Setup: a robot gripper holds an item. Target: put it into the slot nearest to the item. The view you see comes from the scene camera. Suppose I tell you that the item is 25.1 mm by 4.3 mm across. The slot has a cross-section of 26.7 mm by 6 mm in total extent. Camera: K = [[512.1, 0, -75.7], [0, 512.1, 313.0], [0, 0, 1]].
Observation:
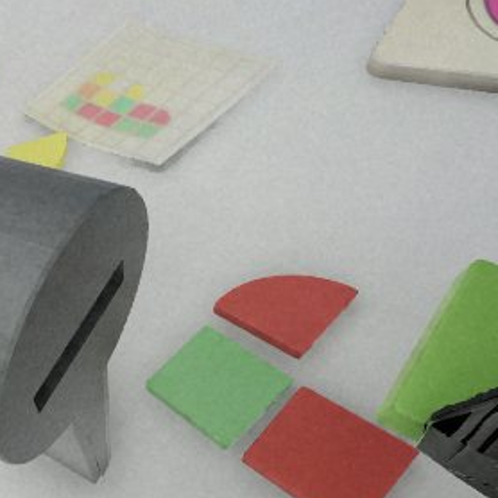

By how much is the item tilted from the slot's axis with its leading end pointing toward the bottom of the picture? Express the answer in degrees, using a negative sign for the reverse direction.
-8

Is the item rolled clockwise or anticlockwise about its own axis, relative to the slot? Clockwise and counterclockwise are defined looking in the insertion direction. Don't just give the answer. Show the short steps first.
Across its leading end, its midline runs from (380, 413) to (466, 265)
Matched to the slot, that would run from (378, 415) to (469, 263)
So it's rolled about 3° clockwise
=> clockwise

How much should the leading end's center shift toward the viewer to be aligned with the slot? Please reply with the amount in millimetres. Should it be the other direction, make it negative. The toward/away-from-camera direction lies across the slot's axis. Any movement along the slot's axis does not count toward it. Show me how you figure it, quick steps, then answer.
Leading end at (425, 335), slot at (81, 335)
Gap along the axis ≈ 36.1 mm
Pushed straight in, it lands at (135, 247)
Its miss has a component of 14.9 px away from the viewer
Scale that way ≈ 1.89 px/mm
Offset = 14.9 / 1.89 = 7.9 mm
=> +7.9

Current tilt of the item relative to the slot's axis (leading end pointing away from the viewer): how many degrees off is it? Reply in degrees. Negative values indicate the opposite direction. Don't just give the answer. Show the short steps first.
If it were straight, the item would be seen about 98° from end-on
It's seen about 100° from end-on
Its back end leans 100 - 98 = 2° away from the viewer, so its leading end points toward the viewer
=> -2
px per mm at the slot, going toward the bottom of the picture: 6.5
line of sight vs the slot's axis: 73°
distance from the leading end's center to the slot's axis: 17.4 mm
